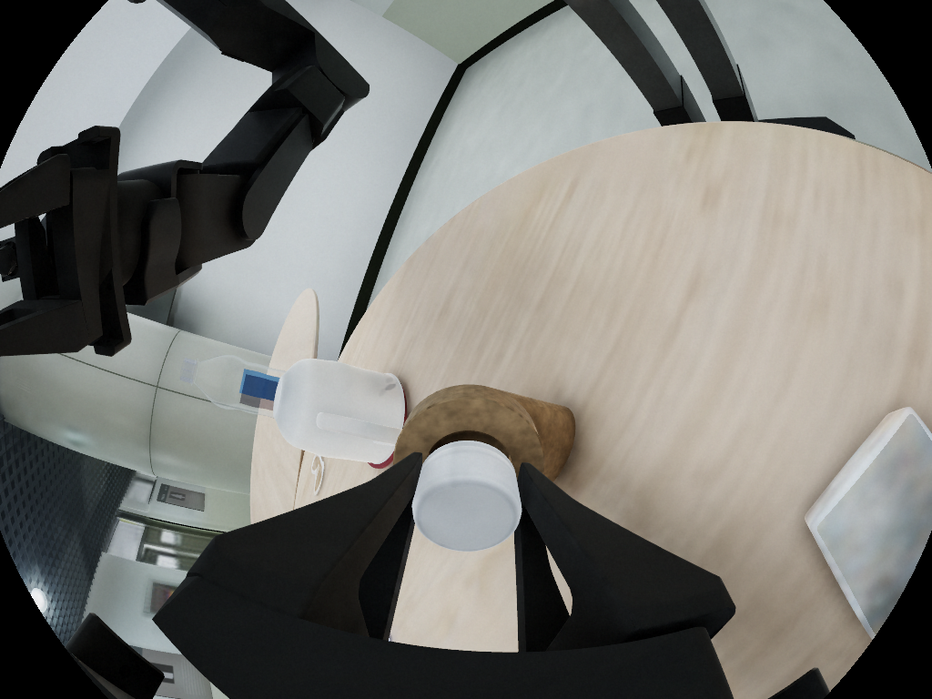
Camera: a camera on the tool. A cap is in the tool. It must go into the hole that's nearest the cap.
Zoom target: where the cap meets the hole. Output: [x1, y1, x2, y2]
[390, 350, 580, 540]
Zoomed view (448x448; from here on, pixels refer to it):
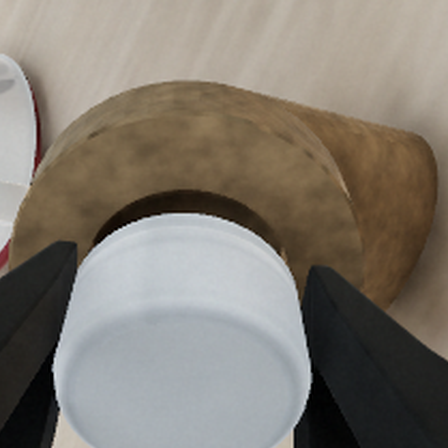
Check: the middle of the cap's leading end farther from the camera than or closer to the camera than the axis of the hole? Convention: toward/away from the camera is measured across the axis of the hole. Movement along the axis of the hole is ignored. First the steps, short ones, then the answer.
Leading end at (184, 299), hole at (186, 281)
Gap along the axis ≈ 18.1 mm
Pushed straight in, it lands at (186, 240)
Its miss has a component of 41.0 px closer to the camera
Scale that way ≈ 5.11 px/mm
Offset = 41.0 / 5.11 = 8.0 mm
Answer: Closer
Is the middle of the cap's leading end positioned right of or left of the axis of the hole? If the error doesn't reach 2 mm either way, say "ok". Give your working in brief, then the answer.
Leading end at (184, 299), hole at (186, 281)
Gap along the axis ≈ 18.1 mm
Pushed straight in, it lands at (186, 240)
Its miss has a component of 1.7 px left
Scale that way ≈ 5.99 px/mm
Offset = 1.7 / 5.99 = 0.3 mm
Answer: ok
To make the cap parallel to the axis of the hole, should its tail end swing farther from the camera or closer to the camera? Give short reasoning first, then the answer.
If it were straight, the cap would be seen about 33° from end-on
It's seen about 37° from end-on
Its tail end leans 37 - 33 = 4° farther from the camera, so its leading end points closer to the camera
Answer: Closer
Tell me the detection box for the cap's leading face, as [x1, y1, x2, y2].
[77, 207, 292, 377]
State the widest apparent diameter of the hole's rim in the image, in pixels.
204 px
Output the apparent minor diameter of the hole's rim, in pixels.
171 px
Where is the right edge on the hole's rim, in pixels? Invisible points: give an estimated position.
(288, 282)
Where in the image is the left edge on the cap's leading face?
(76, 294)
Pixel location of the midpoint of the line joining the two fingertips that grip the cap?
(189, 292)
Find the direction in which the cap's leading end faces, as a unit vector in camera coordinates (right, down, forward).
[0.02, -0.27, 0.96]
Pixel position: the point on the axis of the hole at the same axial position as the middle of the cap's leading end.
(184, 343)
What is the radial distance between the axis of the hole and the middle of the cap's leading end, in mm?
8.0 mm
